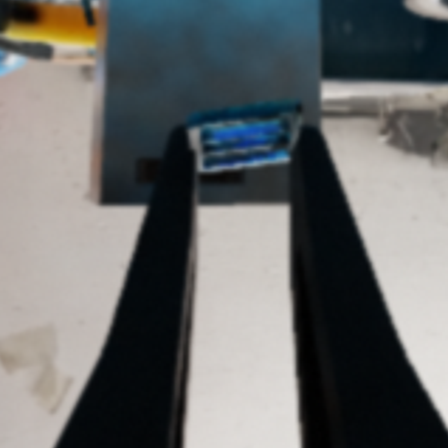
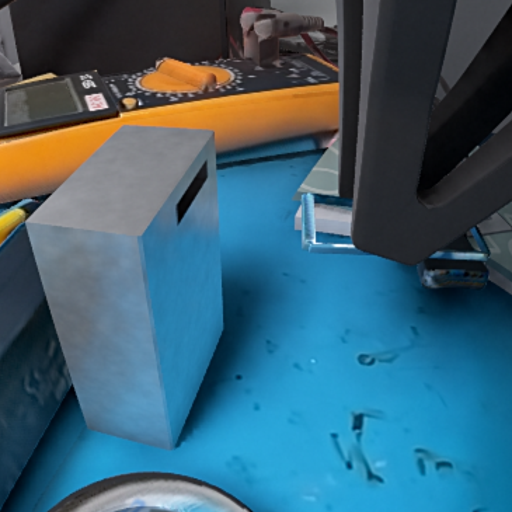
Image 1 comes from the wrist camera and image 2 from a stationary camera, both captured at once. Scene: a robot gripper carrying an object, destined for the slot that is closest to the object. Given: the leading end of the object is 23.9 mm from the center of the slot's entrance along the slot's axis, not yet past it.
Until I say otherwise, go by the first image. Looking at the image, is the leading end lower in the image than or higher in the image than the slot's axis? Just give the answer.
higher

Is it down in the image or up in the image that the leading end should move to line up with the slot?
down

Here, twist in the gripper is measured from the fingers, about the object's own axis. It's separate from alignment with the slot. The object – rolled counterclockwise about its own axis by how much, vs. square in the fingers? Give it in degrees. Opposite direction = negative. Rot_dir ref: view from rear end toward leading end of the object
8

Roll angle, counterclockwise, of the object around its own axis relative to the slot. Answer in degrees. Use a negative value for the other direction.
7

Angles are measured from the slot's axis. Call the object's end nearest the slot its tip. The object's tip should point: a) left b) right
a

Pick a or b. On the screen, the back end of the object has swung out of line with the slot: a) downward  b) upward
b

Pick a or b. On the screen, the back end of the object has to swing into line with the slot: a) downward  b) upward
a
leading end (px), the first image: (244, 161)
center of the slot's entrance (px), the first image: (191, 171)
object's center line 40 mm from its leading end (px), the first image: (275, 108)
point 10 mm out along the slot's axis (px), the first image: (202, 171)
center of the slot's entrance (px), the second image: (193, 190)
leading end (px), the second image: (302, 220)
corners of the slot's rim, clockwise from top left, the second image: (206, 160), (207, 178), (178, 224), (176, 205)
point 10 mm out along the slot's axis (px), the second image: (238, 195)
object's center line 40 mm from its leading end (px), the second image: (483, 247)
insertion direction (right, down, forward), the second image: [-0.94, -0.14, 0.30]
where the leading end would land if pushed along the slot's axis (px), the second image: (188, 206)
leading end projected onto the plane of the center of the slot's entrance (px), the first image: (210, 162)
